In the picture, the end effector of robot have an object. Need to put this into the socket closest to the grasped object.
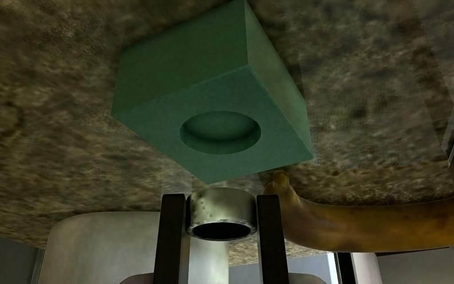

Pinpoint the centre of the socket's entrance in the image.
[220, 134]
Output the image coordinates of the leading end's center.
[221, 200]
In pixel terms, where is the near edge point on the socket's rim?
[220, 110]
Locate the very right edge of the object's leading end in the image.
[255, 200]
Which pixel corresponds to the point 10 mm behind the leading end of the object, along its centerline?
[221, 229]
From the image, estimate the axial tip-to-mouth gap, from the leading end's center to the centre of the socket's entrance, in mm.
24.0
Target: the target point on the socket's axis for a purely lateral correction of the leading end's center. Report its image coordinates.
[221, 195]
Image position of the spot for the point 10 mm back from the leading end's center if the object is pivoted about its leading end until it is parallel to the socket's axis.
[221, 228]
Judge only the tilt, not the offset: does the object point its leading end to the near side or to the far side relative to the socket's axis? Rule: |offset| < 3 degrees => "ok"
ok
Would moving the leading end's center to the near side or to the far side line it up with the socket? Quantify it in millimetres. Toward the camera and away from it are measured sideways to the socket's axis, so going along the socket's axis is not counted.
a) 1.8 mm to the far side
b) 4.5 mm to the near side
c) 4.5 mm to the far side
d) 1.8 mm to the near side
b
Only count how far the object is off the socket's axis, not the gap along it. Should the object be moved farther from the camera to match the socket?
No
